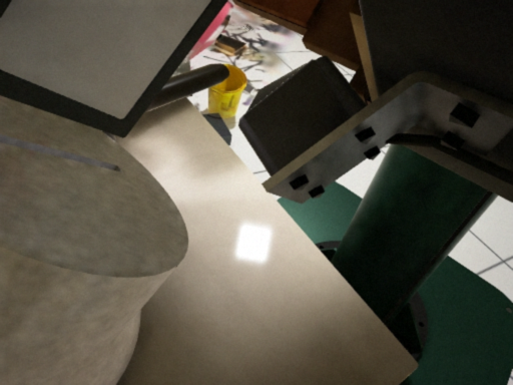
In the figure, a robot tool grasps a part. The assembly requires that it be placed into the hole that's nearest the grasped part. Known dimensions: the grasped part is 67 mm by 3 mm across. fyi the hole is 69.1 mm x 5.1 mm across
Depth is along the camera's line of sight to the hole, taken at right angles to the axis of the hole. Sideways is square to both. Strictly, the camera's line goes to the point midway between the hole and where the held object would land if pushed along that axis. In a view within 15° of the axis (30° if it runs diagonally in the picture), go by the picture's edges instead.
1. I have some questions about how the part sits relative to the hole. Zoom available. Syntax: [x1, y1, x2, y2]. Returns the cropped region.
[0, 0, 290, 290]
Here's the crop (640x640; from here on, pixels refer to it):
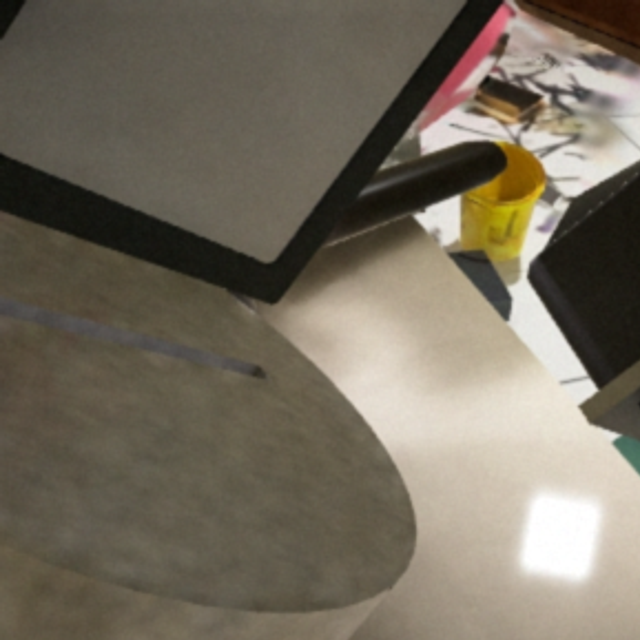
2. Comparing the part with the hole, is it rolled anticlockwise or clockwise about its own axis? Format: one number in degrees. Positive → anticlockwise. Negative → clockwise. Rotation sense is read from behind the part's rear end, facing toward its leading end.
1
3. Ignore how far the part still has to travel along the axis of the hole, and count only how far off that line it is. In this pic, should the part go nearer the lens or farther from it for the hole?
Farther
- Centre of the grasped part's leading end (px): [112, 246]
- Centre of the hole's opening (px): [114, 334]
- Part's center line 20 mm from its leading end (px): [189, 136]
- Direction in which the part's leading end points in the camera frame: [-0.64, 0.75, 0.16]
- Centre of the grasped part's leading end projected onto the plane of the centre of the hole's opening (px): [58, 323]
